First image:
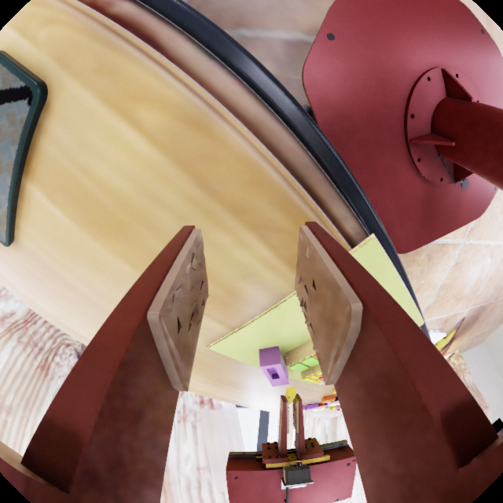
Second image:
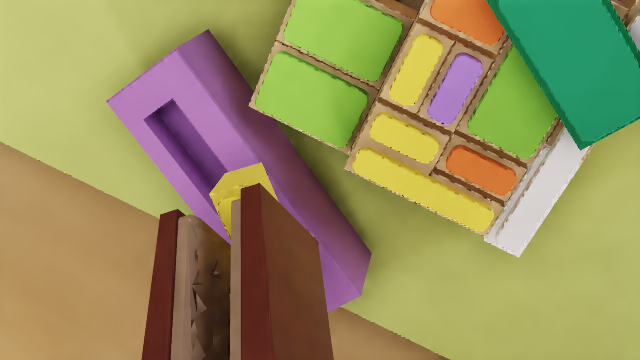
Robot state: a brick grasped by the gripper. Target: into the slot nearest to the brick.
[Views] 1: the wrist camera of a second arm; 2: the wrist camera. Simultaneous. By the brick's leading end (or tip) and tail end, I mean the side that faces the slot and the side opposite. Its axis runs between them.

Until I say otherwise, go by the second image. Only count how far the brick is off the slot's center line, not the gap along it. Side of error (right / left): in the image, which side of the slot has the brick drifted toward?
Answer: Right
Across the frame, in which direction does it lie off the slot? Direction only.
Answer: right
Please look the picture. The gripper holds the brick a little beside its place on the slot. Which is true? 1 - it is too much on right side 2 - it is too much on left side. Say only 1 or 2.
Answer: 1
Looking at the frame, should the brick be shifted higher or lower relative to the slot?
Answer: Higher
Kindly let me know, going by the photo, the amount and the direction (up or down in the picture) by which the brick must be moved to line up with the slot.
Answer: Up, 5.9 mm
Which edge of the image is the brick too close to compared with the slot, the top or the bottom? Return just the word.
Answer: bottom
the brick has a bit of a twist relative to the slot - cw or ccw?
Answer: cw
